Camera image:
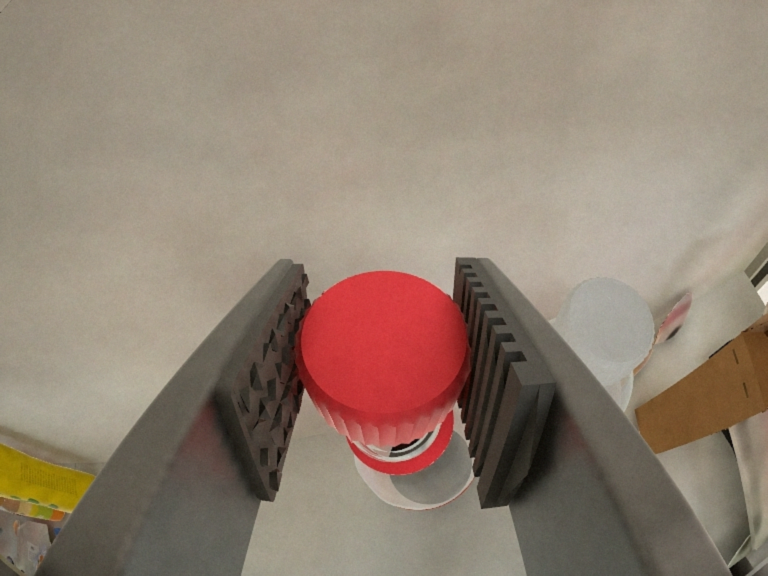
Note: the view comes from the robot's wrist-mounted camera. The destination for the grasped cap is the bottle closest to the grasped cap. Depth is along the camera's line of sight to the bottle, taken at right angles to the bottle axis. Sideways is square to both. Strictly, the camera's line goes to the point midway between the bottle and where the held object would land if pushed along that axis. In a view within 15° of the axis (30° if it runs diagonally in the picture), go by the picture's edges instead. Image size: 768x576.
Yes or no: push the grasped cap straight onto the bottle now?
No. Swing the grasped cap's top 11° to the left, pivoting on its leading end. Move the grasped cap 3 mm to the left. Then slide it straight on.
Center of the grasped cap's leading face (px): (384, 375)
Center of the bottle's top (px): (389, 408)
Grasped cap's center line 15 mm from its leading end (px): (383, 337)
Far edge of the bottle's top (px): (365, 369)
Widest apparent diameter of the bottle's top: 100 px
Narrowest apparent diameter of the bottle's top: 93 px
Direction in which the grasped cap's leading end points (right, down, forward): [0.01, 0.63, 0.78]
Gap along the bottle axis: 20 mm
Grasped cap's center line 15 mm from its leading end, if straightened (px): (367, 344)
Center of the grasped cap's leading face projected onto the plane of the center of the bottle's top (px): (398, 400)
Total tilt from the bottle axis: 11°
